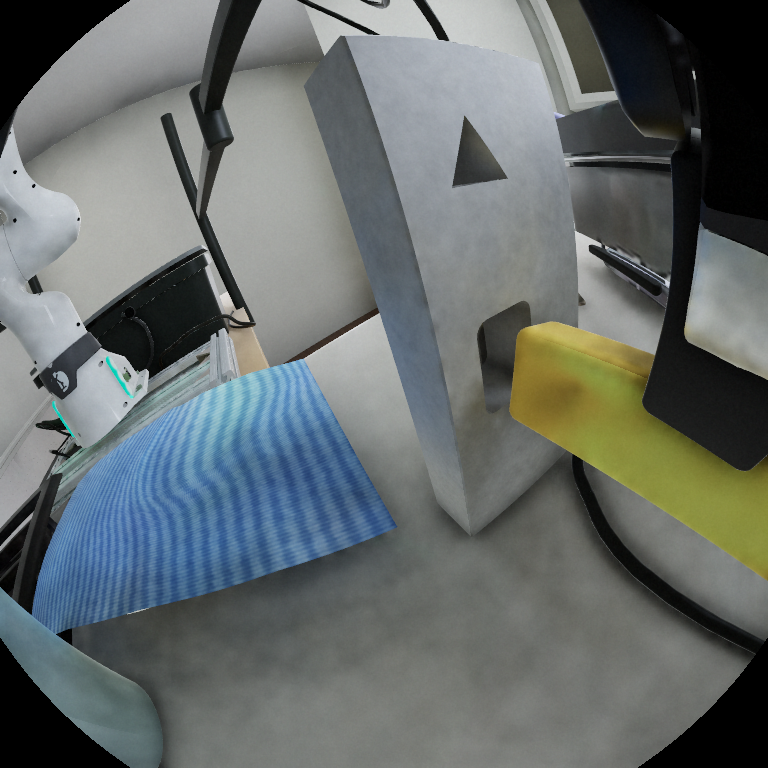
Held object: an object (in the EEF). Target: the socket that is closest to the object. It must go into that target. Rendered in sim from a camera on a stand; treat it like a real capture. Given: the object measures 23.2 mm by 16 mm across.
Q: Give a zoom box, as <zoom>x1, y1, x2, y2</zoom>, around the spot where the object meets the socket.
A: <zoom>378, 240, 768, 630</zoom>
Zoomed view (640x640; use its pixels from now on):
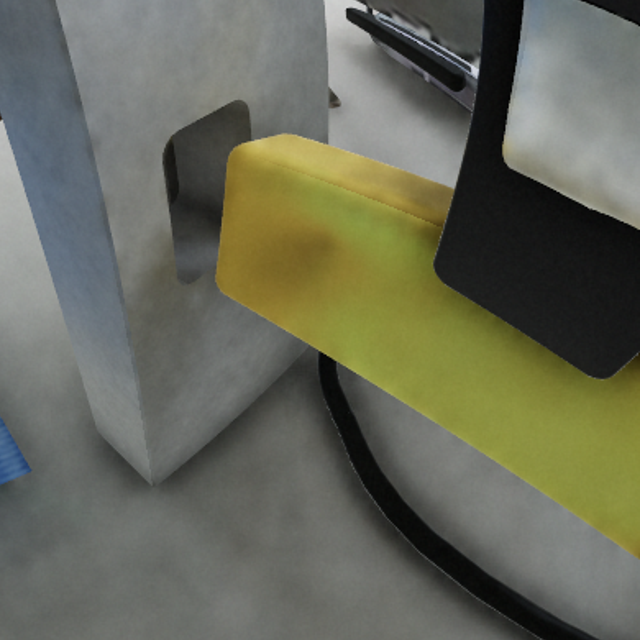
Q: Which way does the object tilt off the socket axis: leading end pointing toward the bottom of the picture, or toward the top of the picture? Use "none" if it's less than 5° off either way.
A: none
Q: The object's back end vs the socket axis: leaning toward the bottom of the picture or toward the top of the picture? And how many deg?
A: up, 1°
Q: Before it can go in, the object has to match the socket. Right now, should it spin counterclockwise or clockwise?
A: counterclockwise
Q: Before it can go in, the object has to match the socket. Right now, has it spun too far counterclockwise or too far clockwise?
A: clockwise
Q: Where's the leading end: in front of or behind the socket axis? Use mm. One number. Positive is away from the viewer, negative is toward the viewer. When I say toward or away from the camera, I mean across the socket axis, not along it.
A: 0.2
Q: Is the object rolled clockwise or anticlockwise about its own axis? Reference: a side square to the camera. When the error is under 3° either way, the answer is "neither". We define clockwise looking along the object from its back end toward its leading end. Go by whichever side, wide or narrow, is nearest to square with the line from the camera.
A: anticlockwise
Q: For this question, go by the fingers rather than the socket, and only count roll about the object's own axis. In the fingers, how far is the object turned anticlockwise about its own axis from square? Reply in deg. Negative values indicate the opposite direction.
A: -32
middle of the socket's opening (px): (215, 194)
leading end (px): (247, 208)
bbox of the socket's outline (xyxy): [159, 91, 254, 293]
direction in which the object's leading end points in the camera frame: [-0.48, -0.35, 0.80]
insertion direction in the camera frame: [-0.48, -0.37, 0.80]
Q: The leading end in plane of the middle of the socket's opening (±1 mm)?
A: no
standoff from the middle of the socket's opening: 6.3 mm
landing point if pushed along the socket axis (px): (216, 195)
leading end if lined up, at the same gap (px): (246, 208)
